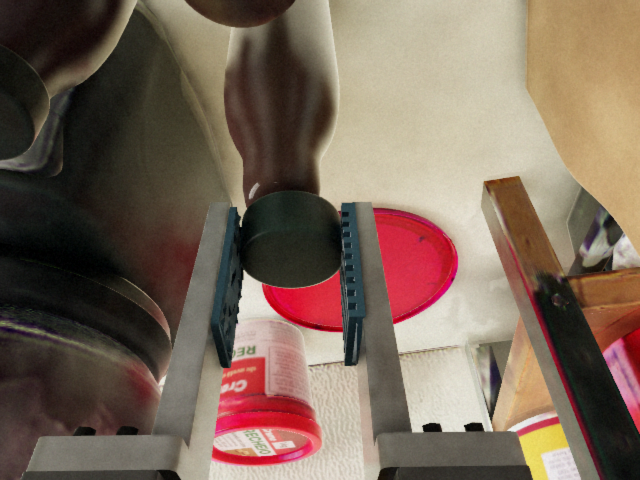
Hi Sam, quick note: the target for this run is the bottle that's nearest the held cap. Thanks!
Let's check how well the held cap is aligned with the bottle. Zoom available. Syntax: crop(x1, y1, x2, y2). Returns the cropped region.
crop(170, 130, 350, 310)
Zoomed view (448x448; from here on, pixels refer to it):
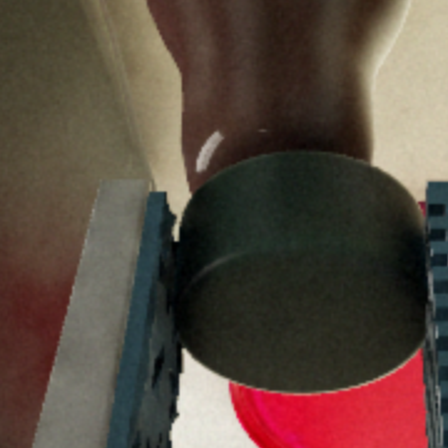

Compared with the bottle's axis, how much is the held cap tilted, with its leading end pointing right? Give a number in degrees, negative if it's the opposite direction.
0

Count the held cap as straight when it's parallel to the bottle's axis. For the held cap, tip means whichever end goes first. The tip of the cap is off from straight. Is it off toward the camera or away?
toward

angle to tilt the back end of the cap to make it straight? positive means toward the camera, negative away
+2°

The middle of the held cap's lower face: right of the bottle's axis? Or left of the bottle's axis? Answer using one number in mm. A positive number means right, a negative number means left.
3.2

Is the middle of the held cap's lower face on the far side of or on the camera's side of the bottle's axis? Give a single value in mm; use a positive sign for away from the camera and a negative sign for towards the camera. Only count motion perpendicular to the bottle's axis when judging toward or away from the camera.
-3.5
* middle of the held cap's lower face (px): (303, 233)
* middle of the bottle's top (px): (278, 192)
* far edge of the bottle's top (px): (279, 244)
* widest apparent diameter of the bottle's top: 155 px
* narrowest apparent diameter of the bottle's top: 107 px
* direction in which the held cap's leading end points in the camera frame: [-0.04, -0.79, 0.61]
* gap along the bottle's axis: 10.6 mm
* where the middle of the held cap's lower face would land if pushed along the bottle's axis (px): (302, 174)
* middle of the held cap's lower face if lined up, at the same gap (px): (278, 251)
